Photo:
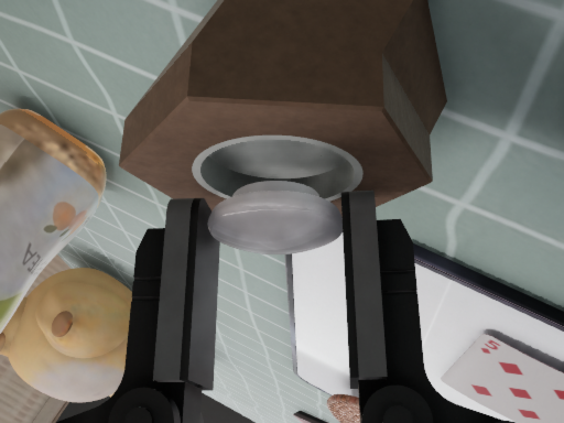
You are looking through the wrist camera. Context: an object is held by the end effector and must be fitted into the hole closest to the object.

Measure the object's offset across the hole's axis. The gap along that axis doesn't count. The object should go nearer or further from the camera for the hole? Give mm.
Nearer, 2.0 mm.
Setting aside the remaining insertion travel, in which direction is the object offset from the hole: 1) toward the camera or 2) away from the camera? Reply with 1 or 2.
2
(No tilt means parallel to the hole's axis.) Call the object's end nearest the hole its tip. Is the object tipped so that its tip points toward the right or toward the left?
Its tip points toward the left.
